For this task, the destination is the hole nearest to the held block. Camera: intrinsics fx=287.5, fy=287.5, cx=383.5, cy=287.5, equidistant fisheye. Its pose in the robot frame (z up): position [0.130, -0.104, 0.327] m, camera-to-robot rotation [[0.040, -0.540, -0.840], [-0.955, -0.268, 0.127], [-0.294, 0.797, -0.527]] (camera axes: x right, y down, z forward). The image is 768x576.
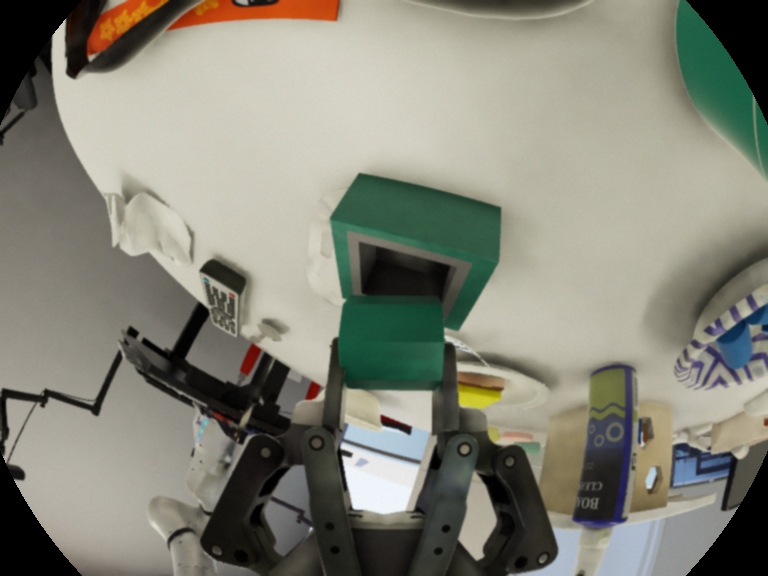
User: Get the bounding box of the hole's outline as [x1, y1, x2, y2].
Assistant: [358, 241, 457, 314]
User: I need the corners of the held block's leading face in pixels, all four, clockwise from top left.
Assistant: (349, 293), (438, 294), (434, 315), (355, 314)
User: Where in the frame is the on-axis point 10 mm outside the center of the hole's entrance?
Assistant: (396, 300)
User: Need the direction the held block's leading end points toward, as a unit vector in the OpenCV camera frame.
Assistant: [0.05, -0.83, 0.56]
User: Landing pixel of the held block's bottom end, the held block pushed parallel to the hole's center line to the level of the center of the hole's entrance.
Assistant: (397, 294)
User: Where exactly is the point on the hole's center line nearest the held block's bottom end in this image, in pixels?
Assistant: (399, 292)
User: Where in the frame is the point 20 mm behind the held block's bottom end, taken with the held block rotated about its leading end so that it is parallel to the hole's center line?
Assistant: (381, 342)
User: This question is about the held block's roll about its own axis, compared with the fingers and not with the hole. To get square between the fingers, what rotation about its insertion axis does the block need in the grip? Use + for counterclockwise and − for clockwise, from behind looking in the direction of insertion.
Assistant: -6.5°
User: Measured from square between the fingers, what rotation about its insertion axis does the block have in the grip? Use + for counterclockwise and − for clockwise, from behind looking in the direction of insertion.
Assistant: 6.5°
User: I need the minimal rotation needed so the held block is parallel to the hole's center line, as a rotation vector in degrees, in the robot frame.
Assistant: [-14, -1, 0]
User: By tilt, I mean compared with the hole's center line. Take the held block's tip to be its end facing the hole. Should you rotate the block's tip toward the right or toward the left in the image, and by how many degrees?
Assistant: Toward the right, 14.3°
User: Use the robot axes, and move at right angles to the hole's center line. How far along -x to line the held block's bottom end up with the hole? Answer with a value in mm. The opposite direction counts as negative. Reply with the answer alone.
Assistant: -12
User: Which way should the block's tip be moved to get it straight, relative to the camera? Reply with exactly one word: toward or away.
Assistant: toward
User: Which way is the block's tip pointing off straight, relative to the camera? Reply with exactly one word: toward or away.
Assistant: away
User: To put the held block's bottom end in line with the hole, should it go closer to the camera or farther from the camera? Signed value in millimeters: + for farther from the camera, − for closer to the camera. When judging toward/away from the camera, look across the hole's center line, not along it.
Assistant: -12
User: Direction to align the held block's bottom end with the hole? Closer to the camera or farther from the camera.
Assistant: closer
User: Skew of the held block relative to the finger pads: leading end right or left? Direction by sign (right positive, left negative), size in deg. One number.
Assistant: -0.1
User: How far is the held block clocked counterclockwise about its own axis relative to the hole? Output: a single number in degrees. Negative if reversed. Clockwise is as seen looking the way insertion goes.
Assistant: +5.4
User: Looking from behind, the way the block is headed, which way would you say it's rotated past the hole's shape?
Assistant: Counterclockwise.
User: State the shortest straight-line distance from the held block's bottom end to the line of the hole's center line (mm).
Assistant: 12
